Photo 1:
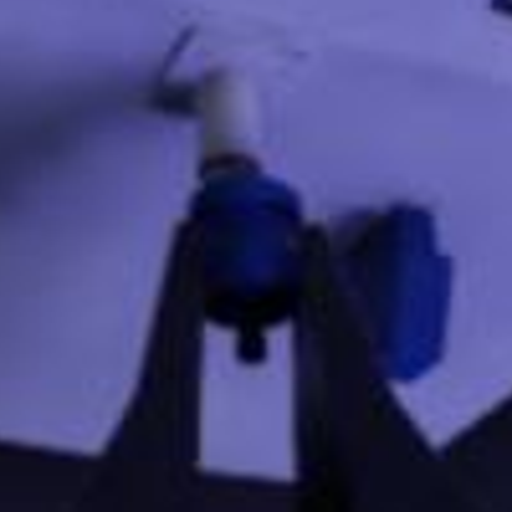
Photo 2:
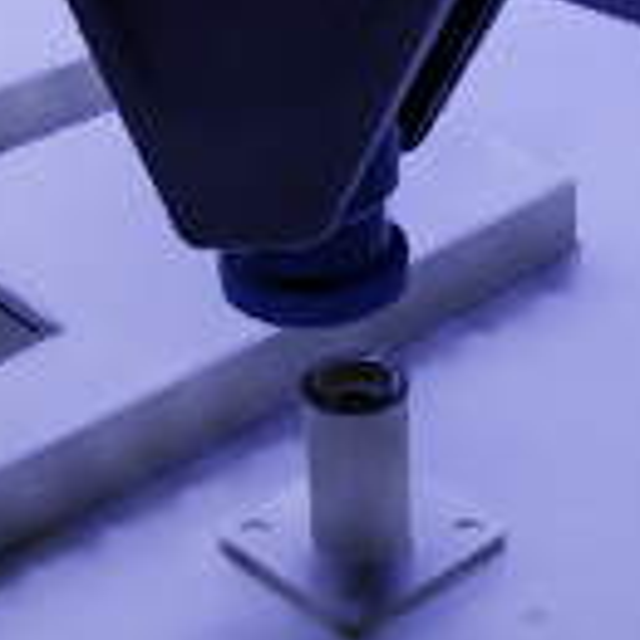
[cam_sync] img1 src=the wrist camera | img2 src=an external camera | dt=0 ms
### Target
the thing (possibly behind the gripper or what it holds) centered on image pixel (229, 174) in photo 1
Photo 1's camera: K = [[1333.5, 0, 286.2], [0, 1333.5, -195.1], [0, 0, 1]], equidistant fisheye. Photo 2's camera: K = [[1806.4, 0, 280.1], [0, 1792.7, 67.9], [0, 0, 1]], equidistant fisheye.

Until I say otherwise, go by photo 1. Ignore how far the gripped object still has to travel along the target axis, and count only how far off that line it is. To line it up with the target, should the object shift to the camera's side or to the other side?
the other side
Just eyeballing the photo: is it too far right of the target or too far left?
It's too far right.
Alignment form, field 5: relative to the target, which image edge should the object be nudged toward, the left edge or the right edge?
Left edge
